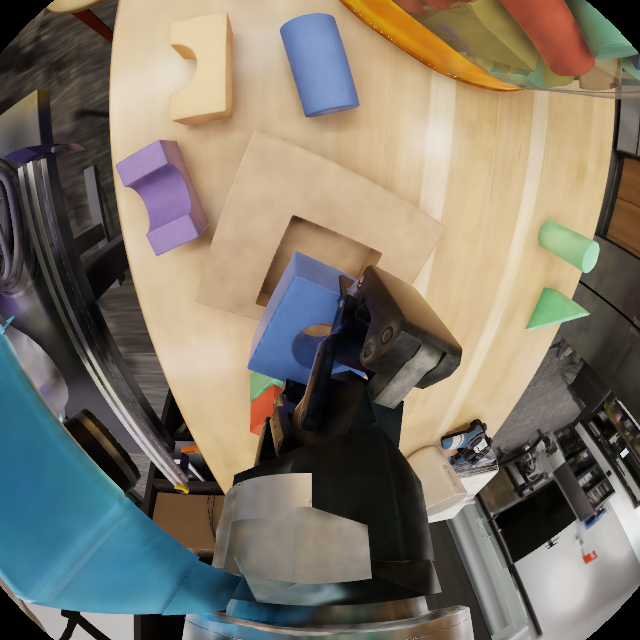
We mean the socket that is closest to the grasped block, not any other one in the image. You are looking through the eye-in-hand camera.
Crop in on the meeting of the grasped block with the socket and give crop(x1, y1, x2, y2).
crop(160, 130, 450, 420)
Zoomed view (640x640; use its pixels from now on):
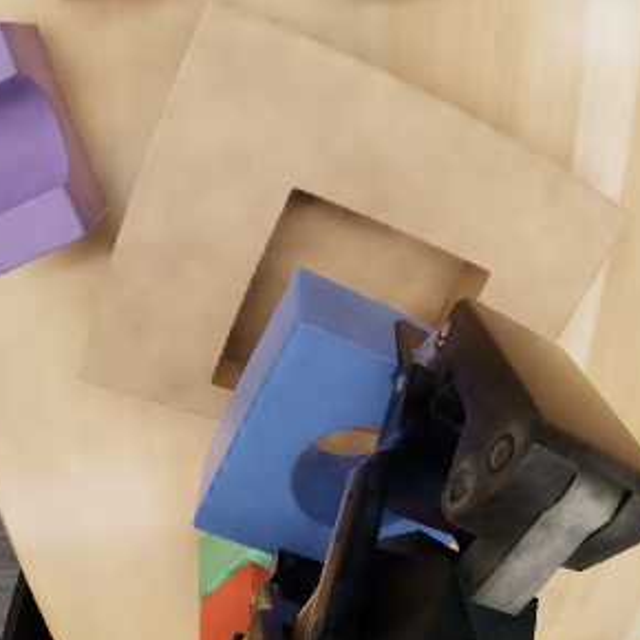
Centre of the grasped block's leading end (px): (352, 409)
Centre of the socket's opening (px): (350, 327)
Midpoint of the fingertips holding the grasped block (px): (360, 420)
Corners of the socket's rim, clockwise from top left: (291, 185), (493, 272), (396, 442), (208, 385)
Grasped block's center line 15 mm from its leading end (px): (355, 435)
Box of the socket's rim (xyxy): [208, 185, 493, 442]
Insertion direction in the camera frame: [-0.17, -0.54, 0.82]
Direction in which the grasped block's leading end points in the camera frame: [-0.07, -0.56, 0.82]
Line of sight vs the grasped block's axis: 34°
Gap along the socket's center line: 2.49 cm
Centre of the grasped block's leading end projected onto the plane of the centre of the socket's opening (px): (341, 372)
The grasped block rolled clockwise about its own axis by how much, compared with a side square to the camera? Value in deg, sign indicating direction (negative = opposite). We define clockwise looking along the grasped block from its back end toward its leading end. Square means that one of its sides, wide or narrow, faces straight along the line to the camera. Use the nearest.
34
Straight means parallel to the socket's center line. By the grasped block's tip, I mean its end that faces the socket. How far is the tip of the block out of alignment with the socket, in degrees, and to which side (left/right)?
6 degrees, right
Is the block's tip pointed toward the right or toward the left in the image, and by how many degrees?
Toward the right, 6°
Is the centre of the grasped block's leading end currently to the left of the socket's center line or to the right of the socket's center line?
Left
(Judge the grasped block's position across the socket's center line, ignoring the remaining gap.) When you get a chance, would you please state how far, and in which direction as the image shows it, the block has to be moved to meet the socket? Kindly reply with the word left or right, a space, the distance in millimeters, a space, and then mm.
right 8.2 mm
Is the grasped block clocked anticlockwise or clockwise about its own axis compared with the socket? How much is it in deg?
2° clockwise
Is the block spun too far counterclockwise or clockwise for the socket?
Clockwise
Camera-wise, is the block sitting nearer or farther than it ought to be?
farther
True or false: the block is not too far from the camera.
False
